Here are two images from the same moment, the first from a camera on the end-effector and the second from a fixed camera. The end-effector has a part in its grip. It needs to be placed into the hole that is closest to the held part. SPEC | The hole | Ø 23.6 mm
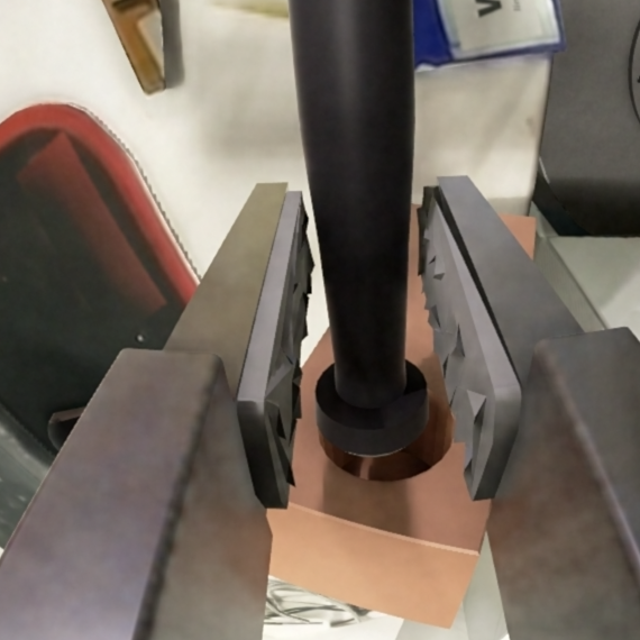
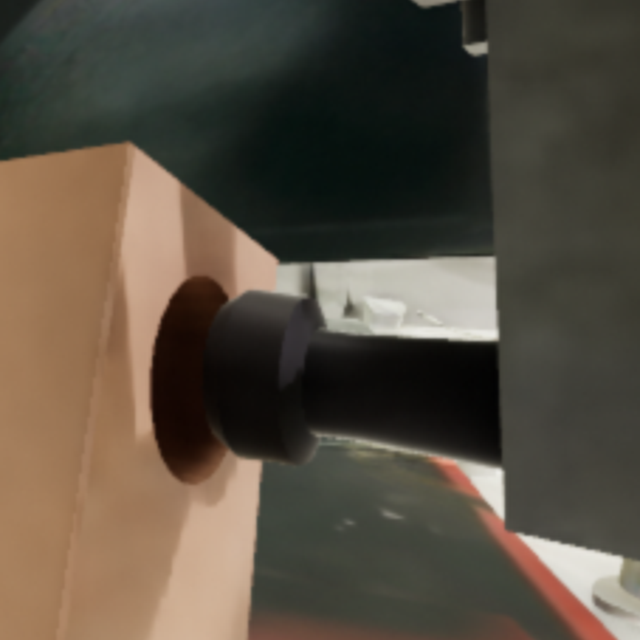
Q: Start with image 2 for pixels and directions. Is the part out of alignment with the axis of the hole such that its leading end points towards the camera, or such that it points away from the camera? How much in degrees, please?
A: towards, 1 deg
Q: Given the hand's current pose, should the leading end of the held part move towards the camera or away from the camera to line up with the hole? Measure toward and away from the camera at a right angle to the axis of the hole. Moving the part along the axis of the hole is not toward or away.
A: towards
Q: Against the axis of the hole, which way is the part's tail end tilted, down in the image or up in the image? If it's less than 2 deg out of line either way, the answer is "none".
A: none
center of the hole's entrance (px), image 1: (386, 426)
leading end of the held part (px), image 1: (372, 420)
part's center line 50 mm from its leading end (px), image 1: (357, 136)
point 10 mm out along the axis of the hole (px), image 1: (386, 388)
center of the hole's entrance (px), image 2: (201, 377)
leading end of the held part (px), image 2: (231, 370)
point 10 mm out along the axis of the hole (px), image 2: (291, 388)
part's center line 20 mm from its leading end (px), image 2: (437, 396)
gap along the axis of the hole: 3 mm
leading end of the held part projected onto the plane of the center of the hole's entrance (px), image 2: (210, 368)
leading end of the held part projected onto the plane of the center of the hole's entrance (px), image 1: (373, 429)
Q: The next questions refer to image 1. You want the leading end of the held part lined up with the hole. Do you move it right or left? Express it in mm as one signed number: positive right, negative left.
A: +2
